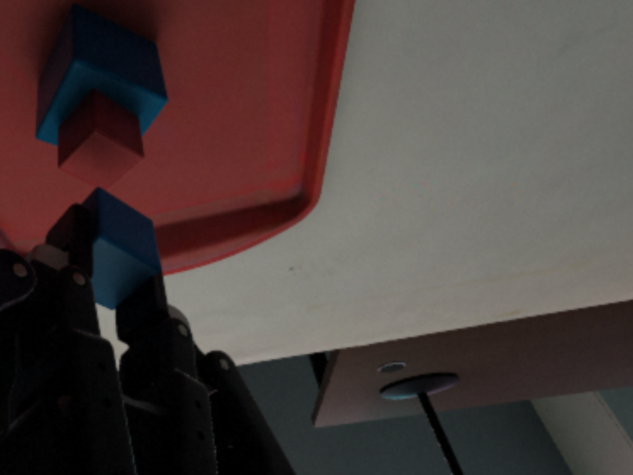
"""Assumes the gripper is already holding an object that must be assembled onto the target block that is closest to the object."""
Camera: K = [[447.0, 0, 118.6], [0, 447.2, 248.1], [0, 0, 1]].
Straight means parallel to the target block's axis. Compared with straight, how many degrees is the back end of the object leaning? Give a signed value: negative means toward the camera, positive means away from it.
-13°

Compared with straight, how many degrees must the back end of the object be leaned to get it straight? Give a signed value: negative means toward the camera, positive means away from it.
+13°

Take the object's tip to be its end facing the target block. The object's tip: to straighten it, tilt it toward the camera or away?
Toward, by 13°.
